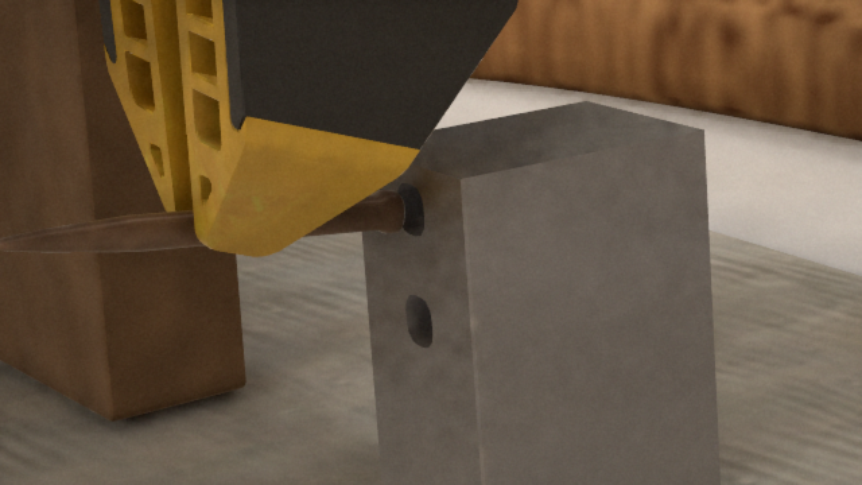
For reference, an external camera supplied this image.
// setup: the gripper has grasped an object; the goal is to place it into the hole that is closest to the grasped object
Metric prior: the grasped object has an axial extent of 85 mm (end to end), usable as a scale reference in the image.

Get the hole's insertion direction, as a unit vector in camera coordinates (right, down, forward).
[0.86, -0.18, 0.47]
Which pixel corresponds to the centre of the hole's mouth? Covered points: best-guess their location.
(410, 209)
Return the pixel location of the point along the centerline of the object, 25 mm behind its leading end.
(280, 220)
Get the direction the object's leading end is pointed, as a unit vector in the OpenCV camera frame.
[0.87, -0.08, 0.48]
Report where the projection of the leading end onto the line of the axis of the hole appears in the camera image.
(402, 211)
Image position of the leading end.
(397, 210)
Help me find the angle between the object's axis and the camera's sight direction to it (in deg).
62
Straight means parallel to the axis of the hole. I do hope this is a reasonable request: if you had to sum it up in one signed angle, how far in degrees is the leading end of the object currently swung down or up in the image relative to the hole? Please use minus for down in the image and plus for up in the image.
-6°
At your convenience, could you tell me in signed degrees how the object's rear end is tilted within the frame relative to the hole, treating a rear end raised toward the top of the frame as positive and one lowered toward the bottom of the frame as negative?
+6°
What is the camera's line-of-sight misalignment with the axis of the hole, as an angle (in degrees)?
62
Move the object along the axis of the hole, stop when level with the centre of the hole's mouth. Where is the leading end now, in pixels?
(406, 208)
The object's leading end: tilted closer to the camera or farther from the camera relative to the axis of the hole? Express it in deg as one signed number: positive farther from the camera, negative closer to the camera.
1
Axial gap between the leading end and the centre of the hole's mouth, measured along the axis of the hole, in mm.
2 mm
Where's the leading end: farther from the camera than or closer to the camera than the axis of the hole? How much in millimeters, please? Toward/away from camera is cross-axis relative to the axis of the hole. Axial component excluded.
2 mm farther
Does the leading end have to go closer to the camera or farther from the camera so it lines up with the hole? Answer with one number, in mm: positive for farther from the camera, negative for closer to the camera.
-2
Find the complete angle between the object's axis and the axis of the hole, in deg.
6
